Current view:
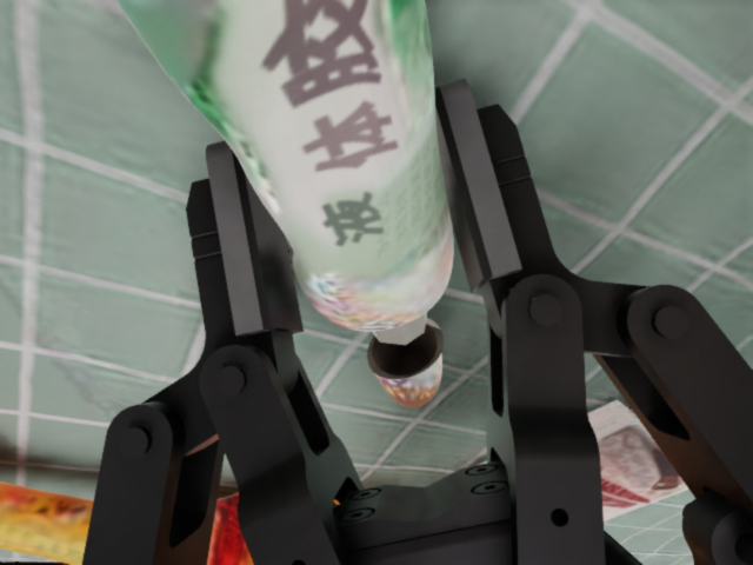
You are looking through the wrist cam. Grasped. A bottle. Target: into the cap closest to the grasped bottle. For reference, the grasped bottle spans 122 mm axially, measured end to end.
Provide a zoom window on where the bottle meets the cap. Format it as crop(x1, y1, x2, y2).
crop(260, 140, 570, 450)
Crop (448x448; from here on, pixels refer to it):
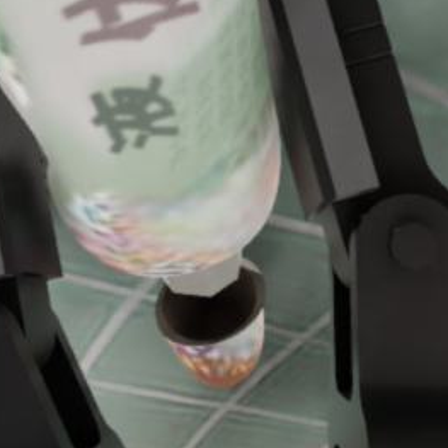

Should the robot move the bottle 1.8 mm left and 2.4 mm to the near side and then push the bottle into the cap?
No. Swing the bottle's back end 9.3° to the far side, pivoting on its leading end. Then make that move, and guide it straight in.

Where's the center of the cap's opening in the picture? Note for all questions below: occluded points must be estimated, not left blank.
[208, 299]

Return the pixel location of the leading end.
[201, 254]

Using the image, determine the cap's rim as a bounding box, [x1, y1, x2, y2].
[162, 261, 256, 340]

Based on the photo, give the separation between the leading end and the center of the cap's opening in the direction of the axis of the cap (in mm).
10.6 mm

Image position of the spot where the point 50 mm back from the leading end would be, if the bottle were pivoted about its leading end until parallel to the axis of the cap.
[118, 34]

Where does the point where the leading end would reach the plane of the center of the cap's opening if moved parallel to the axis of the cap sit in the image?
[213, 286]
